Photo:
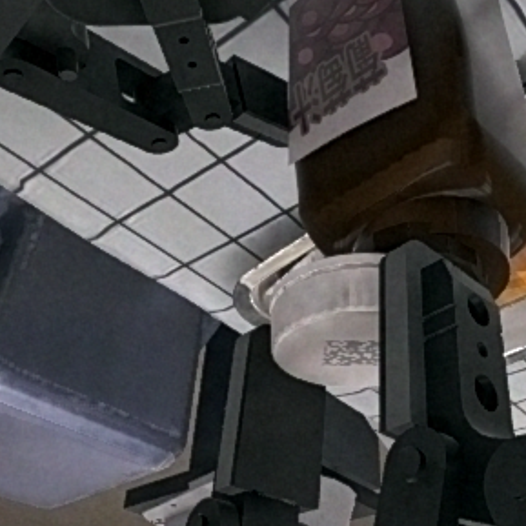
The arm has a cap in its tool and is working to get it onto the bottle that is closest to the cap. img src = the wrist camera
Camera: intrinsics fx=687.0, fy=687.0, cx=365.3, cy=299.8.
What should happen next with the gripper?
Swing the cap's tail end 6 deg nearer to the camera, pivoting on its leading end. Move the cap 13.6 mm to the right and 12.4 mm further from the camera. Then slide it straight on.

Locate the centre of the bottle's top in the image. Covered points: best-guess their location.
(418, 294)

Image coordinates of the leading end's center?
(359, 301)

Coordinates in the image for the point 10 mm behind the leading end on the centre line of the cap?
(361, 342)

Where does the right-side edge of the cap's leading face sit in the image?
(447, 294)

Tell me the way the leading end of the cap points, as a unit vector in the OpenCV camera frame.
[-0.05, -0.87, 0.49]

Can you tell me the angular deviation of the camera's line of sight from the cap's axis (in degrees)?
61 deg

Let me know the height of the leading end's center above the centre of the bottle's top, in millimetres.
10.1 mm

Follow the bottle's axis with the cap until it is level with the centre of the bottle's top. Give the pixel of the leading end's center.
(358, 265)

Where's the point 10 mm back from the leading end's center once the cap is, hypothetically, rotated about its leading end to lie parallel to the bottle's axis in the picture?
(360, 340)
